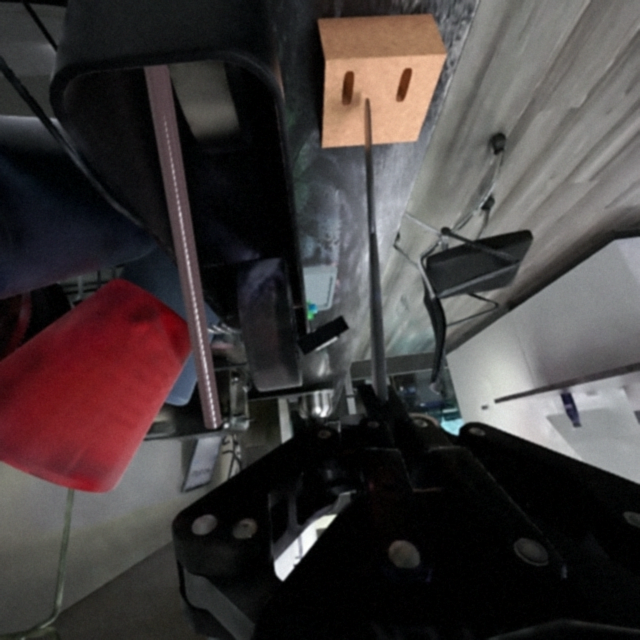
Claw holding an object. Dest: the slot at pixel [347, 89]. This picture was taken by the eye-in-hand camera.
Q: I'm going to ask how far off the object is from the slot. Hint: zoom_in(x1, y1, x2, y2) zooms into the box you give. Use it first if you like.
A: zoom_in(270, 60, 430, 220)
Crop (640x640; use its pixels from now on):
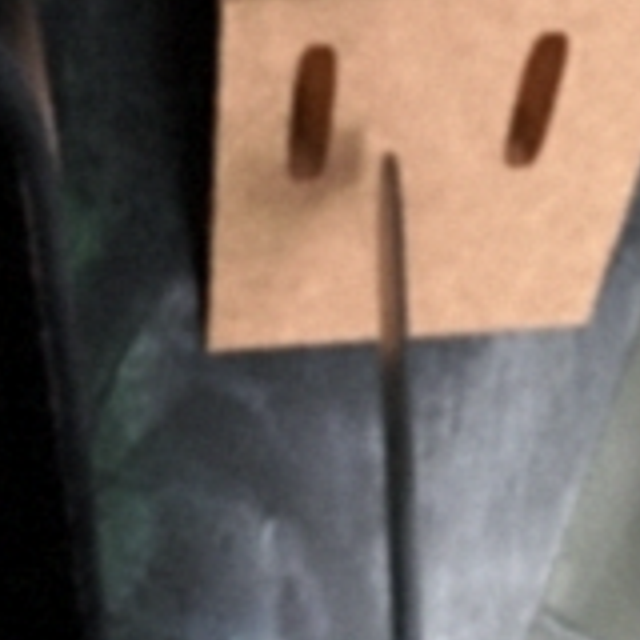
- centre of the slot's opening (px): (311, 116)
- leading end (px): (386, 168)
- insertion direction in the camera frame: [-0.12, -0.93, 0.34]
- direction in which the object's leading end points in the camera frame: [0.01, -0.94, 0.34]
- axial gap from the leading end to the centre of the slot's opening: 6 mm
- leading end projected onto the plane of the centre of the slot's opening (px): (380, 142)
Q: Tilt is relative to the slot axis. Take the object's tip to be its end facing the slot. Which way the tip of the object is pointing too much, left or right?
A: It points too much to the right.
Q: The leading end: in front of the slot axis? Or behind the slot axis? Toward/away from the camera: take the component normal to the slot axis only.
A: behind
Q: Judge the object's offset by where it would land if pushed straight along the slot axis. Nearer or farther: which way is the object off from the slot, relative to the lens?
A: Farther
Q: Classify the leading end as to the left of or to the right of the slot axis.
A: right
